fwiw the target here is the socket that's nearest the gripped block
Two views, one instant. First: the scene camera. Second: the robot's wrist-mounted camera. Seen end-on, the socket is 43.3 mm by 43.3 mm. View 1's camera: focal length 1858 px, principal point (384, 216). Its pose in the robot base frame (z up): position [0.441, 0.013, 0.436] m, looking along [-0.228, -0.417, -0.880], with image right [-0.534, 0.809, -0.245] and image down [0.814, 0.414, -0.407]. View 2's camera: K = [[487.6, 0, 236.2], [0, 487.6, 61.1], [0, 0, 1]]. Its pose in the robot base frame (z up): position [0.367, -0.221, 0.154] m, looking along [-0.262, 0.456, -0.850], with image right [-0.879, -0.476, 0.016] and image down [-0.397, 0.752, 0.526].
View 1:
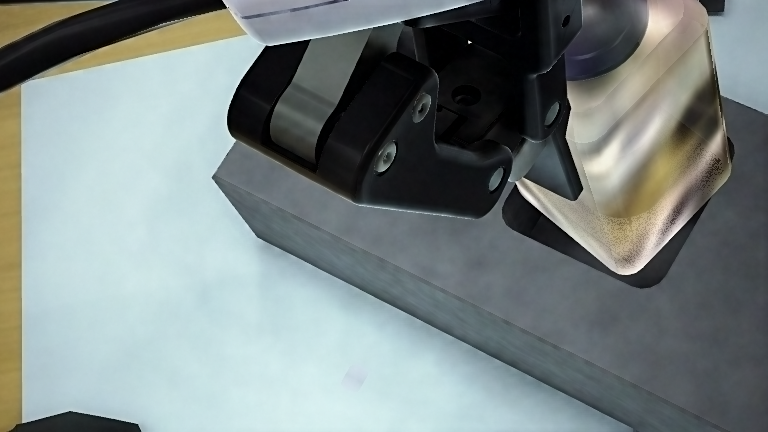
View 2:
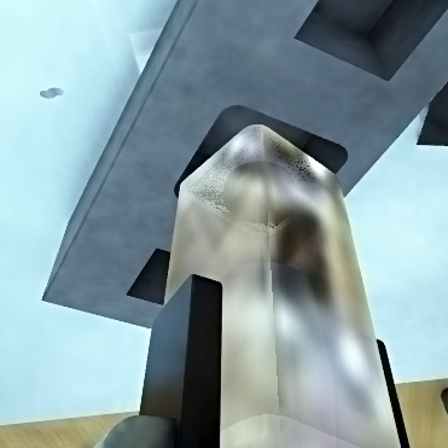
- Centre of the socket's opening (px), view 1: (617, 181)
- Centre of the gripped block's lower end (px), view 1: (623, 177)
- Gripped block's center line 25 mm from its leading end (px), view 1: (610, 131)
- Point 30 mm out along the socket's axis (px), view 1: (598, 124)
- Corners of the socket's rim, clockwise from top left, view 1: (582, 73), (743, 141), (653, 296), (492, 220)
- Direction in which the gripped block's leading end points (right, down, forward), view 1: [0.23, 0.39, 0.89]
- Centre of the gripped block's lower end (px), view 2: (259, 183)
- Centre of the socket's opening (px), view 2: (259, 174)
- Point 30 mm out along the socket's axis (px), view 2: (265, 257)
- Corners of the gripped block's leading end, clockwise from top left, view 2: (173, 187), (255, 116), (346, 179), (262, 239)
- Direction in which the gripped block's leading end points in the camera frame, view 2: [0.01, -0.54, 0.84]
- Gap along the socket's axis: 2.1 mm
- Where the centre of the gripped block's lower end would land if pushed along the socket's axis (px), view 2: (259, 178)
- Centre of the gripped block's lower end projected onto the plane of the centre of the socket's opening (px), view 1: (624, 181)
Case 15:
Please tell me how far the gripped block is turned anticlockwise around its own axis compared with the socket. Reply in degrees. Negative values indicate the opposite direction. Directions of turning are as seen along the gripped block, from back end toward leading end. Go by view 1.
-13.9
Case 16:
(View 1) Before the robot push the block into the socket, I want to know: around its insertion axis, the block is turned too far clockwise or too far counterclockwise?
Too far clockwise
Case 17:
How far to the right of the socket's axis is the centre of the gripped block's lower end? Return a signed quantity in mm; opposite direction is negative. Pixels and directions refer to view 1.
+1.8
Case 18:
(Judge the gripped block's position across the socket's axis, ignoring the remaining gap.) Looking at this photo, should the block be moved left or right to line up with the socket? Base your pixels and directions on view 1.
It should be moved left.
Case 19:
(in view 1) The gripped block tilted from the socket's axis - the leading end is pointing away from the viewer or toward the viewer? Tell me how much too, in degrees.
1.6 deg away
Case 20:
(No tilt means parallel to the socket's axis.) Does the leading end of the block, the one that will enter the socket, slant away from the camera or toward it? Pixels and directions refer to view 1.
away
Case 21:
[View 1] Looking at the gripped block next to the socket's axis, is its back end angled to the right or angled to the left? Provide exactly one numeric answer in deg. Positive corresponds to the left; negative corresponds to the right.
-0.5
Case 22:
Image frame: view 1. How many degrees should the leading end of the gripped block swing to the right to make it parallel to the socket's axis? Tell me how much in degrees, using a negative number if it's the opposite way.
+0.5
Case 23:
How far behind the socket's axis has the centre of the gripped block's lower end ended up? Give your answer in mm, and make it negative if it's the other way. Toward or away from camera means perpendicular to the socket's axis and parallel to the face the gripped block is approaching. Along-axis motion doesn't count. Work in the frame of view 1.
-0.5
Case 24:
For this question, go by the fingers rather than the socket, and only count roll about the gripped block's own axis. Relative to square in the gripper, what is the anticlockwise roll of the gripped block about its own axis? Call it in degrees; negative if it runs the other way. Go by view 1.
-11.8
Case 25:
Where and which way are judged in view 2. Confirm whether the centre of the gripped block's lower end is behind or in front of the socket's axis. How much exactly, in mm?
1.8 mm behind
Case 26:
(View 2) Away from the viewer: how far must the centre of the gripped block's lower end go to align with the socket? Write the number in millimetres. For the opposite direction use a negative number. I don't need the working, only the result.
-1.8
